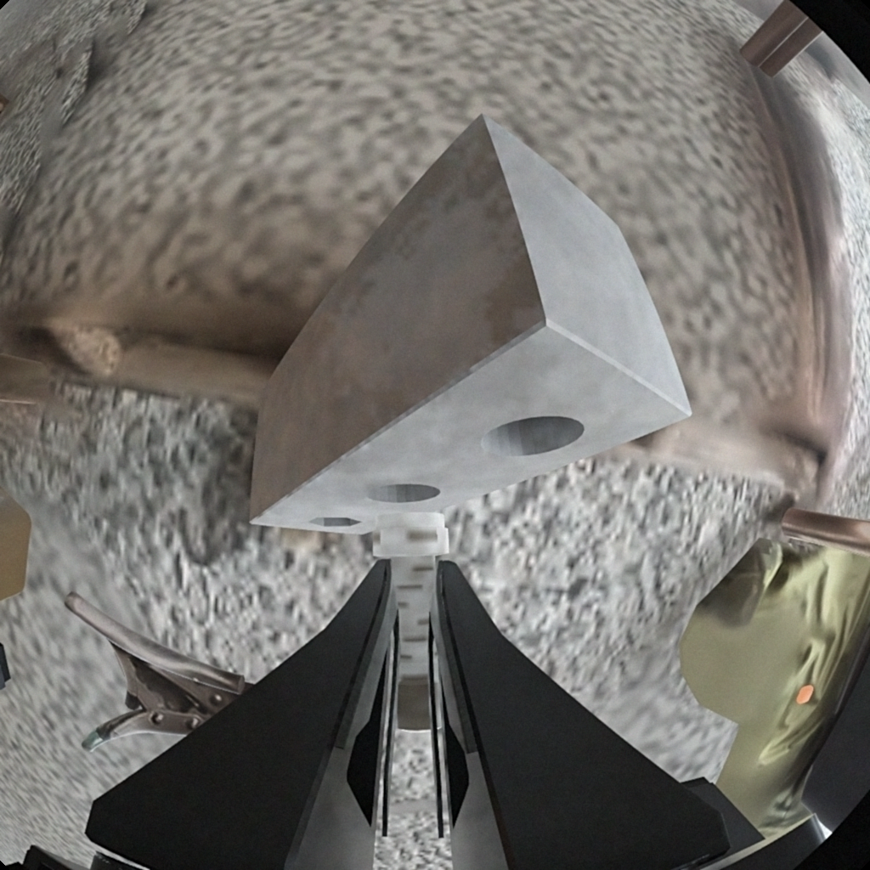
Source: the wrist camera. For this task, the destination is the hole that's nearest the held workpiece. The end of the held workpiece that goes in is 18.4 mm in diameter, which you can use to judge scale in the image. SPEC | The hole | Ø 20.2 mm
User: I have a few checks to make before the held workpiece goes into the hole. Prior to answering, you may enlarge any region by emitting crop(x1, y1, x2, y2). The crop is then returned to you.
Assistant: crop(250, 310, 690, 750)
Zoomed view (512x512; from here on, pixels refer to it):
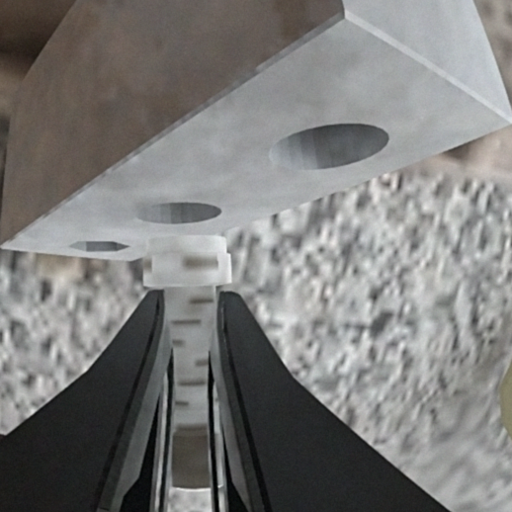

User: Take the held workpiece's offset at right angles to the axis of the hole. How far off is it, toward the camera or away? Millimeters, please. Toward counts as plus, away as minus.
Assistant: +6.7 mm

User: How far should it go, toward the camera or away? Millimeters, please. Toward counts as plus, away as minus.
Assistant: -6.7 mm

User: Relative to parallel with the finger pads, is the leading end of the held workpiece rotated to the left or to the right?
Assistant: left

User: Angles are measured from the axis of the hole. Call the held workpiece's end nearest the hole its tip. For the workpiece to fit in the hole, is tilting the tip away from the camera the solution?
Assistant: Yes

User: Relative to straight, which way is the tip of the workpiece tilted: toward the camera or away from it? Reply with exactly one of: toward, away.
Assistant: toward

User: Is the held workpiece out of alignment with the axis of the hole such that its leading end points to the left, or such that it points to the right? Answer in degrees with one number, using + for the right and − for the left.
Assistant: +0.5

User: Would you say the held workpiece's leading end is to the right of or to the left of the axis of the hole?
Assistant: right

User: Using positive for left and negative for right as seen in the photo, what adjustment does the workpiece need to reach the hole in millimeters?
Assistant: +1.5 mm

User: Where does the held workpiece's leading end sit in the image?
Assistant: [185, 238]

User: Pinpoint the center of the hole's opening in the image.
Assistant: [178, 214]

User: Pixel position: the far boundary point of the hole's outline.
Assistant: [178, 224]

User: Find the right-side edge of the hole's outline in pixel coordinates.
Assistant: [222, 212]

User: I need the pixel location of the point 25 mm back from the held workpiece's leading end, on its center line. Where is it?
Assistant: [190, 354]

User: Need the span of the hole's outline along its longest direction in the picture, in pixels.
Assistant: 88

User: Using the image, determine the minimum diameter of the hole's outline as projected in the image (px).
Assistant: 22

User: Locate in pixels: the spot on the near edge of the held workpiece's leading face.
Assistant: [185, 232]

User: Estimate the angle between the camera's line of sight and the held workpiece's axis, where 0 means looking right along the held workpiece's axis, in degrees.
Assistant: 83.0

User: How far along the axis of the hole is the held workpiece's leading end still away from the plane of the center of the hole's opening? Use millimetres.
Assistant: 7.1 mm

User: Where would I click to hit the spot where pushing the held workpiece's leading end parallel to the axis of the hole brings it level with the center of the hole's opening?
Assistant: [184, 206]
